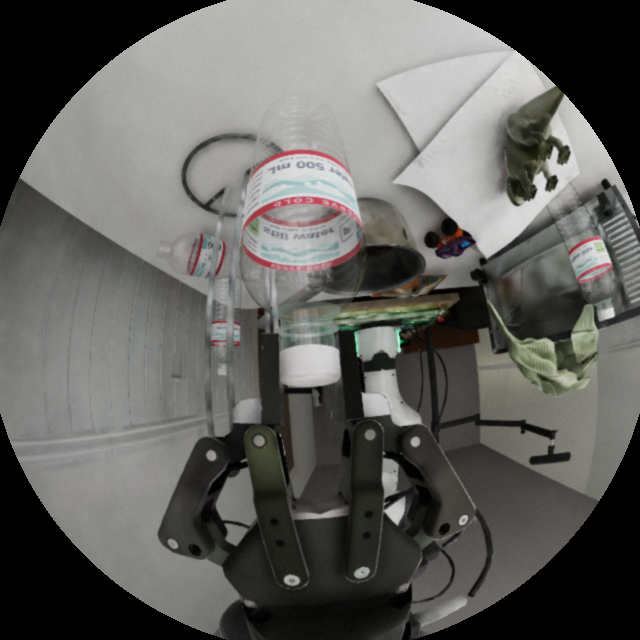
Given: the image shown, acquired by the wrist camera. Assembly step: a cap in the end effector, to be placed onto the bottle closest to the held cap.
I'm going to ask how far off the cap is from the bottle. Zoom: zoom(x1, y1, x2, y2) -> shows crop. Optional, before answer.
zoom(250, 270, 380, 400)
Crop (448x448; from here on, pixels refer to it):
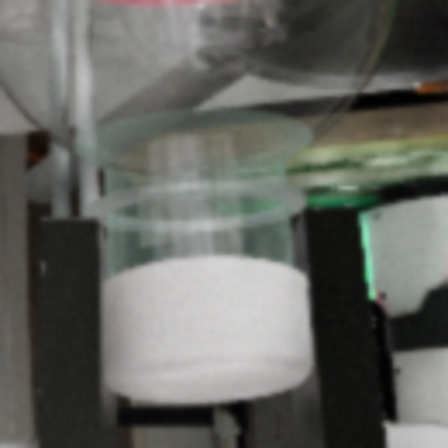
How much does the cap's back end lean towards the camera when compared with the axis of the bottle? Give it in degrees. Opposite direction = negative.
14
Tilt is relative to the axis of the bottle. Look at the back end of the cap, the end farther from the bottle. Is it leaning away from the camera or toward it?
Toward it
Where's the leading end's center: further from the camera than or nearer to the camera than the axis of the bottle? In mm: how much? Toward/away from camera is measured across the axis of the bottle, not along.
Can't tell exactly from this view: somewhere between 8 mm nearer and 2 mm further. I'd look again from closer, or from another side.
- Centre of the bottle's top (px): [197, 215]
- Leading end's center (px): [204, 297]
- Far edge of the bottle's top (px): [198, 233]
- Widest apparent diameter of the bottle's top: 218 px
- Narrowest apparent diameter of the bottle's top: 41 px
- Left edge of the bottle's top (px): [88, 221]
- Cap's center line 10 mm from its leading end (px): [208, 373]
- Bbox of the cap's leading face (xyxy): [95, 256, 312, 328]
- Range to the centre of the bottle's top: 10.2 cm
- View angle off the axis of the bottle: 79°
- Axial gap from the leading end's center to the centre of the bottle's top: 11 mm
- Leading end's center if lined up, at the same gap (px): [202, 297]
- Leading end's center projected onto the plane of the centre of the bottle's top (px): [199, 215]
